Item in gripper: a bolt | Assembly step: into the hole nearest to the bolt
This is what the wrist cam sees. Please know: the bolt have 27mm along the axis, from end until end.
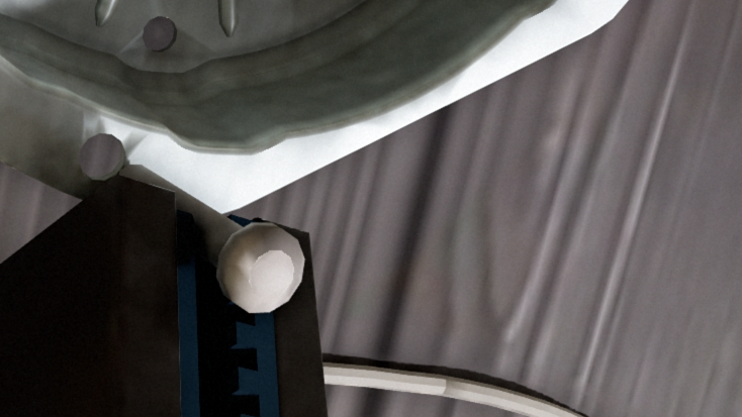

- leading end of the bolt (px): (130, 183)
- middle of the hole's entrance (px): (101, 157)
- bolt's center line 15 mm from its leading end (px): (201, 229)
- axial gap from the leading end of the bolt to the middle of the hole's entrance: 1.7 mm
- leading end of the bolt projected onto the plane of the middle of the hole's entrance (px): (125, 178)

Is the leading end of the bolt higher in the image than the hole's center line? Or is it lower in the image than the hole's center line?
lower

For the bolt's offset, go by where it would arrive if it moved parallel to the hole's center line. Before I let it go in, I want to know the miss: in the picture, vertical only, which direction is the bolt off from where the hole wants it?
Down

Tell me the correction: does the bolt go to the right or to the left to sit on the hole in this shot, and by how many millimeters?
To the left, 2.4 millimeters
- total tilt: 5°
